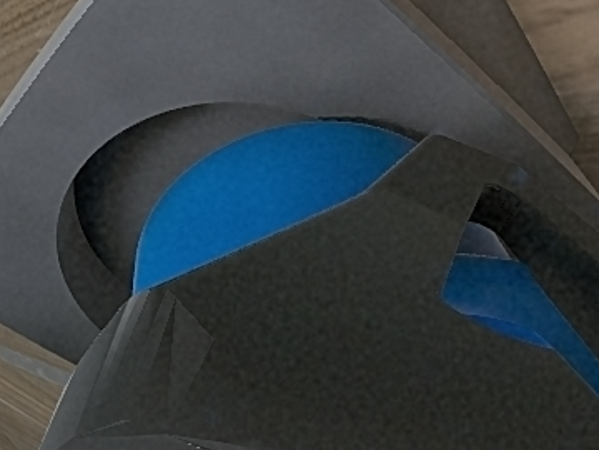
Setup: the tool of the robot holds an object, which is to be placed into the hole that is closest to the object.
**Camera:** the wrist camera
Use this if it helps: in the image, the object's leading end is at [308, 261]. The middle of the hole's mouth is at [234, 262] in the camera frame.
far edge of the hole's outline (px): [251, 377]
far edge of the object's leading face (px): [313, 365]
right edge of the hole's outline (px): [410, 246]
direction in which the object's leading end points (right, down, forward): [-0.24, -0.49, 0.84]
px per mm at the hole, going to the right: 5.1
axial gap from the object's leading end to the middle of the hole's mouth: 0.0034 m
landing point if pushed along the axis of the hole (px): [306, 250]
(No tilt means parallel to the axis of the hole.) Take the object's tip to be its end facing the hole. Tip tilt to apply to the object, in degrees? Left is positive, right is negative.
-3°
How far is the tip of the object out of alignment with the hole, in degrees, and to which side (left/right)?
3 degrees, left
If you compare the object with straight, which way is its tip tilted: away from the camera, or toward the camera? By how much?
Toward the camera, 2 degrees
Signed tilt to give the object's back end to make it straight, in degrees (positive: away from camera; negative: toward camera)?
-2°
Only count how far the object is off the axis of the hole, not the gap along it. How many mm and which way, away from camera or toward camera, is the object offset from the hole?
1.5 mm toward the camera.
